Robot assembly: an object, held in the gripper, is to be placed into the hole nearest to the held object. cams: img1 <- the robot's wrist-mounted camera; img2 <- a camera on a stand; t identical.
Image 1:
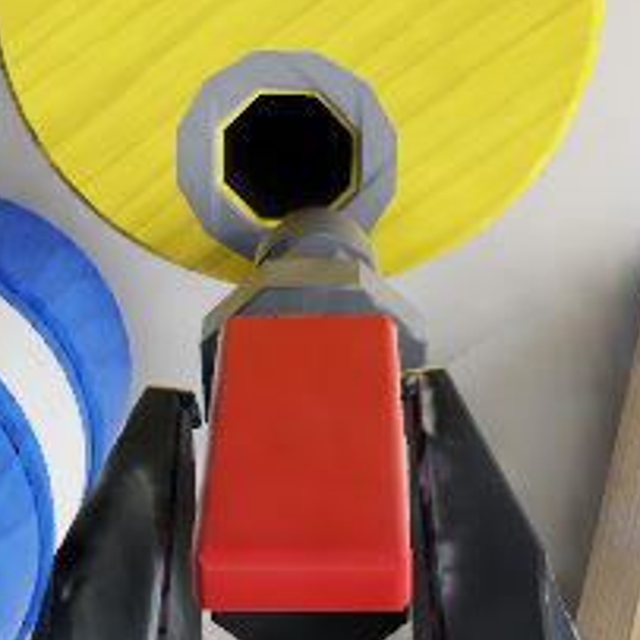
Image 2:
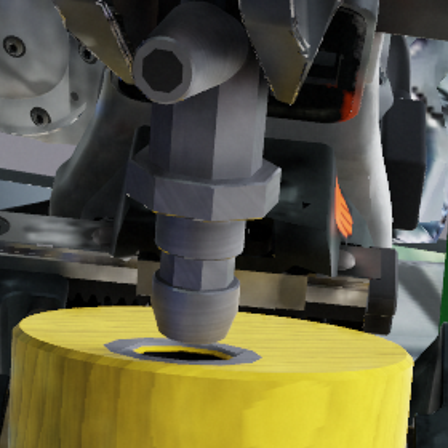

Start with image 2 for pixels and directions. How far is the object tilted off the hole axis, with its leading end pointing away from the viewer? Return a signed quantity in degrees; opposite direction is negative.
+12.0

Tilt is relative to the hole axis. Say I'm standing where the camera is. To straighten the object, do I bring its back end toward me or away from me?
Away

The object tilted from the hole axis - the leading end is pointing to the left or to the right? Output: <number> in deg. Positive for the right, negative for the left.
-1.0

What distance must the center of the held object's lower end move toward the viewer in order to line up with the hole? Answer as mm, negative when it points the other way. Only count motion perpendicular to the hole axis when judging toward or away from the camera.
-8.4

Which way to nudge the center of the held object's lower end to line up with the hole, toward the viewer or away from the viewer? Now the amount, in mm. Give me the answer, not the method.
Away, 8.4 mm
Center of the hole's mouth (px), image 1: (286, 161)
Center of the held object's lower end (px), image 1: (317, 248)
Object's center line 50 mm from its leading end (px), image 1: (308, 592)
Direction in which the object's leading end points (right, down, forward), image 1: [0.05, -0.48, 0.88]
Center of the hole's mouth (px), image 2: (183, 351)
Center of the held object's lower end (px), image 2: (192, 332)
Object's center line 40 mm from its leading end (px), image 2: (214, 42)
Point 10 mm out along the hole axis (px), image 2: (187, 281)
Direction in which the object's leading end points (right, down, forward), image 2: [-0.11, 0.88, 0.46]
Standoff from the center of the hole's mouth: 4.0 mm
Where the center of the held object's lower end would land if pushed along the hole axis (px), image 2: (190, 361)
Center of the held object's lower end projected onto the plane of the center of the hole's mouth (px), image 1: (320, 236)
